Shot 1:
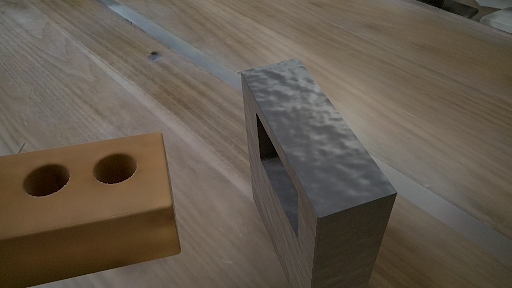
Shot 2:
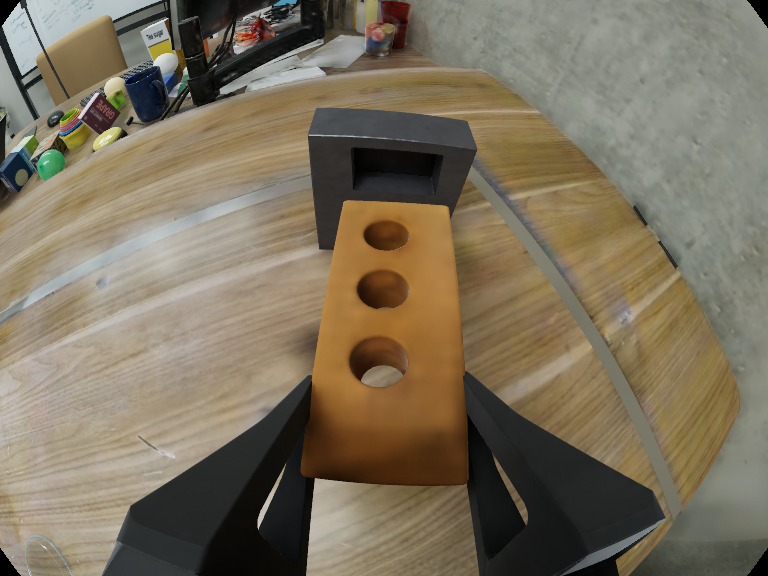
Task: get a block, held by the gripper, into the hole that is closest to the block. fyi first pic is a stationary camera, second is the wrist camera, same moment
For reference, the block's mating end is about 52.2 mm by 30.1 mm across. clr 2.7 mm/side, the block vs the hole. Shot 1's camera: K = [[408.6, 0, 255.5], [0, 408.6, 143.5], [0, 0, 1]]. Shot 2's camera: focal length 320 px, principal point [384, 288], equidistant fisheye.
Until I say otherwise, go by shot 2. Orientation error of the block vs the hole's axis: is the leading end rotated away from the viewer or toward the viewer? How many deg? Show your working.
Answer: Leading end at [396, 223]
50 mm back along its center line: [393, 309]
If it were straight, that would be at [399, 314]
The difference has a component of 4.7 px toward the viewer
At about 1.0 px/mm, that's 4.7 / 1.0 = 4.7 mm
Its back end leans asin(4.7 / 50) = 5° that way, so its leading end points away from the viewer
So: away, 5 deg
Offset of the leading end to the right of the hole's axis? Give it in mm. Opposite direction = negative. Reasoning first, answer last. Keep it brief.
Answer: Leading end at [396, 223], hole at [396, 172]
Gap along the axis ≈ 50.7 mm
Pushed straight in, it lands at [394, 161]
Its miss has a component of 1.2 px to the left
Scale that way ≈ 1.62 px/mm
Offset = 1.2 / 1.62 = 0.7 mm
So: -0.7
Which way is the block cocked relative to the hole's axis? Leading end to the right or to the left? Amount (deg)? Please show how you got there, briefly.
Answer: Leading end at [396, 223]
50 mm back along its center line: [393, 309]
If it were straight, that would be at [399, 314]
The difference has a component of 6.5 px to the left
At about 2.4 px/mm, that's 6.5 / 2.4 = 2.7 mm
Its back end leans asin(2.7 / 50) = 3° that way, so its leading end points to the right
So: right, 3 deg
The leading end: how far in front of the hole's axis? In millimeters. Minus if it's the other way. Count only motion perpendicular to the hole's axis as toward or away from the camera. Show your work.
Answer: Shot 2: leading end at [396, 223], hole at [396, 172]
Shot 1: leading end at [171, 189], hole at [276, 173]
Let g be the gap along the axis, d the offset away from shot 2's camera, and s the offset to the right in shot 2
s ≈ -0.8 mm
In shot 2 it looks 25.9 mm out along the axis: 0.65 g + 0.76 d = 25.9
In shot 1 it looks 48.3 mm out along the axis: 0.98 g + 0.15 d - 0.16 s = 48.3
Solving: g = 50.6 mm, d = -9.2 mm
So: +9.2
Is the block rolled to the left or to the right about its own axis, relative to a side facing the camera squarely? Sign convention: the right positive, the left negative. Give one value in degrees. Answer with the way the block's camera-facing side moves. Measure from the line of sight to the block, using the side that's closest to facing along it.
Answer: +1
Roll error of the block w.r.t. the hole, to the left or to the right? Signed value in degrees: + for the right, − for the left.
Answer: -5
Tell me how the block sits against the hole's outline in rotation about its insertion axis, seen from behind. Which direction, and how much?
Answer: Counterclockwise, 5 degrees
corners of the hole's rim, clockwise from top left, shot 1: [255, 111], [299, 196], [298, 240], [259, 157]
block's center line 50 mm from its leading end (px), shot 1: [56, 210]
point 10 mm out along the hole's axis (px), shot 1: [257, 179]
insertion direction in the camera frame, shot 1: [0.95, -0.27, 0.19]
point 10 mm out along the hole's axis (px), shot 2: [396, 183]
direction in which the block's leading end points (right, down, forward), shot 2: [0.06, -0.82, 0.56]
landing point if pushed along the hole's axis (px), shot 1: [274, 159]
